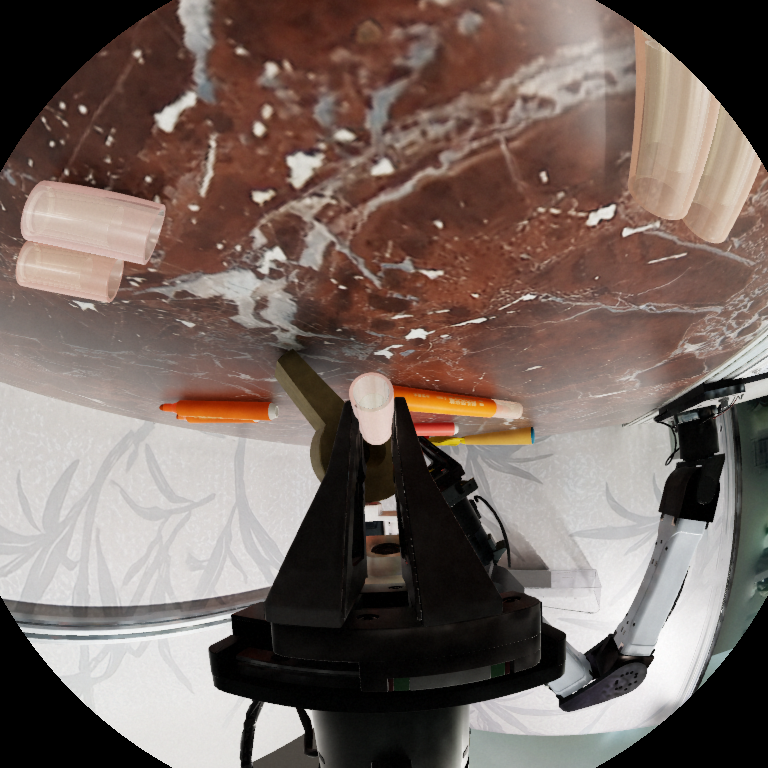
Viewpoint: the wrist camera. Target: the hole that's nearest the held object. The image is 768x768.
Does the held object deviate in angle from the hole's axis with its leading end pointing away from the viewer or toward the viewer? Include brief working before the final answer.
Leading end at (376, 429)
30 mm back along its center line: (372, 399)
If it were straight, that would be at (409, 417)
The difference has a component of 27.1 px toward the viewer
At about 2.67 px/mm, that's 27.1 / 2.67 = 10.1 mm
Its back end leans asin(10.1 / 30) = 20° that way, so its leading end points away from the viewer
Answer: Away

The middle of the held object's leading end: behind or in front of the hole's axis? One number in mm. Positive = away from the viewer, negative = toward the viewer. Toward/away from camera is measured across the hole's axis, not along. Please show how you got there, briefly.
Leading end at (376, 429), hole at (370, 451)
Gap along the axis ≈ 9.3 mm
Pushed straight in, it lands at (369, 431)
Its miss has a component of 3.2 px away from the viewer
Scale that way ≈ 2.06 px/mm
Offset = 3.2 / 2.06 = 1.6 mm
Answer: 1.6

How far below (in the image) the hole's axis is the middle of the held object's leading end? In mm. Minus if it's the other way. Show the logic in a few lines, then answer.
Leading end at (376, 429), hole at (370, 451)
Gap along the axis ≈ 9.3 mm
Pushed straight in, it lands at (369, 431)
Its miss has a component of 19.4 px toward the top of the picture
Scale that way ≈ 2.2 px/mm
Offset = 19.4 / 2.2 = 8.8 mm
Answer: -8.8

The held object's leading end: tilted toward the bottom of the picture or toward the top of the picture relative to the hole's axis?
Down

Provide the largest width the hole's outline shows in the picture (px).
34 px

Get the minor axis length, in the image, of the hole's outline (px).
31 px

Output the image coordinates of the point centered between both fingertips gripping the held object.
(375, 406)

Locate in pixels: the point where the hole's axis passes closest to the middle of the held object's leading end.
(378, 449)
